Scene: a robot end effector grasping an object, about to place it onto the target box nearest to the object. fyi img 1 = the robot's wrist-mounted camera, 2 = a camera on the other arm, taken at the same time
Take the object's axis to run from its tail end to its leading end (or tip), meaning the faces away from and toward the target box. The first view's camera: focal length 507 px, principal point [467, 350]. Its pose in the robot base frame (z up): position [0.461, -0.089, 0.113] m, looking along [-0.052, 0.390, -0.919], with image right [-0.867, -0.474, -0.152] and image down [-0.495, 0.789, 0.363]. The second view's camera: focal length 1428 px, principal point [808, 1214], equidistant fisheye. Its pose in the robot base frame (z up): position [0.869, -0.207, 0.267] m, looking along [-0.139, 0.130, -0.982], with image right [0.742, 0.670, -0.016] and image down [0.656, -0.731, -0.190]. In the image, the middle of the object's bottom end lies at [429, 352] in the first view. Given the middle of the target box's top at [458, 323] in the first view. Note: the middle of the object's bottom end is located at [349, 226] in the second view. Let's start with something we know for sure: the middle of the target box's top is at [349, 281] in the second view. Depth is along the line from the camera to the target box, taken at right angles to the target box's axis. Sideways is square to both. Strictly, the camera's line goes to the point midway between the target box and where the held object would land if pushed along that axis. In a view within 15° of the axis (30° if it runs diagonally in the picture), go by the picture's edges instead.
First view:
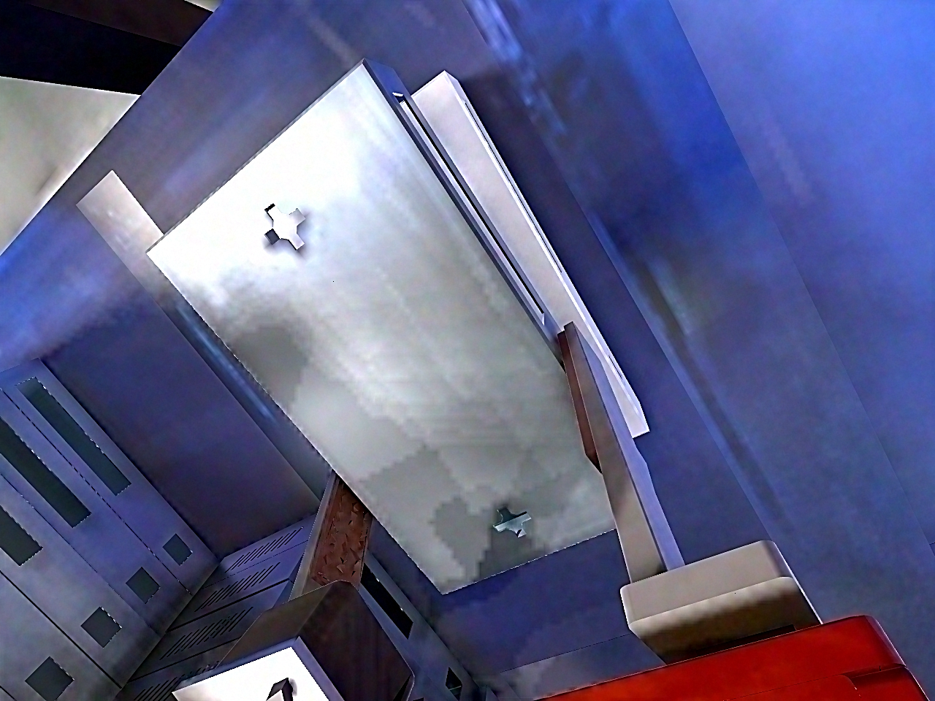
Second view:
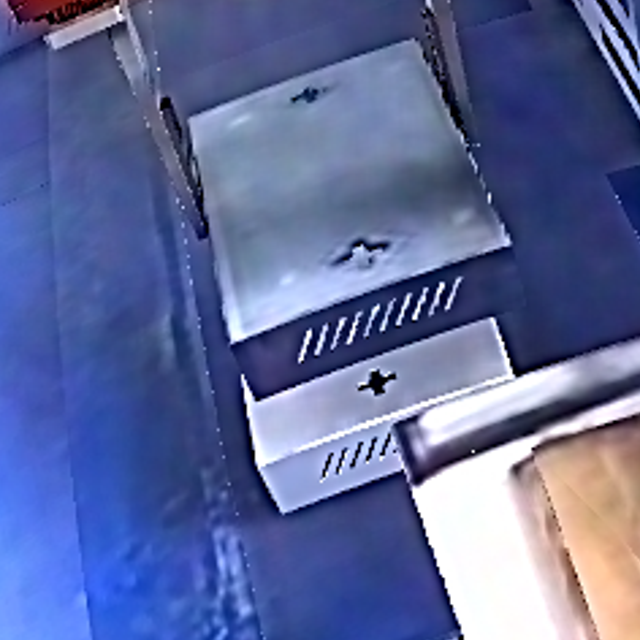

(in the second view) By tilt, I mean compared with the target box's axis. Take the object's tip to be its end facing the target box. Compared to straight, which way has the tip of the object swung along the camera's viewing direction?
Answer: Toward the camera
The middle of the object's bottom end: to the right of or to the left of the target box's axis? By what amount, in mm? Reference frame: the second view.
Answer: 7 mm right
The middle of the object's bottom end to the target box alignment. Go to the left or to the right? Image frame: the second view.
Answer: Left
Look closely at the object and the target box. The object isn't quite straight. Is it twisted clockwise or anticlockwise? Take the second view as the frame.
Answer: anticlockwise
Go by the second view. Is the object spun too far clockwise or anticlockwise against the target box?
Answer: anticlockwise
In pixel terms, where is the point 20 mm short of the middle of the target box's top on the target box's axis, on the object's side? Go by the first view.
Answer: [450, 340]
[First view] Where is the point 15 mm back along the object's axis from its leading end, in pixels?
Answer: [420, 370]
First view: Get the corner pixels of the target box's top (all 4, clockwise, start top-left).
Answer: [257, 210], [444, 68], [651, 432], [469, 508]
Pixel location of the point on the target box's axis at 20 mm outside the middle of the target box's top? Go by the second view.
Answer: [334, 244]
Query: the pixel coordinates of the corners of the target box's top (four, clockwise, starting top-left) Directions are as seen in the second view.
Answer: [214, 211], [431, 135], [515, 375], [255, 467]
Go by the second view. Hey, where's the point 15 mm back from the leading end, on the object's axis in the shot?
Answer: [339, 195]
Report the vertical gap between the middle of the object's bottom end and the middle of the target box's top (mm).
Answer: 26
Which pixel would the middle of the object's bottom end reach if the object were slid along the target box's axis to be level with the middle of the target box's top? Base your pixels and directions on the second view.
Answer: [368, 276]
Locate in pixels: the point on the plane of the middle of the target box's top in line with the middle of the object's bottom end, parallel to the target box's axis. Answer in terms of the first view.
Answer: [443, 329]
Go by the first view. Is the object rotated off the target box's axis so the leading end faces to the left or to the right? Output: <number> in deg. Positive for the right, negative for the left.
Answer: -2
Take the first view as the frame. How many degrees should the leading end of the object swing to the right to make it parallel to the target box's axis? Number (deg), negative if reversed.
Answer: 2
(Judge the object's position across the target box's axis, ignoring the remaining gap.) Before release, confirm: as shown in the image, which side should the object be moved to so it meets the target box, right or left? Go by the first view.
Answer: Right
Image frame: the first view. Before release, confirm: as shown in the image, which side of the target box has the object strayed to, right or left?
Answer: Left
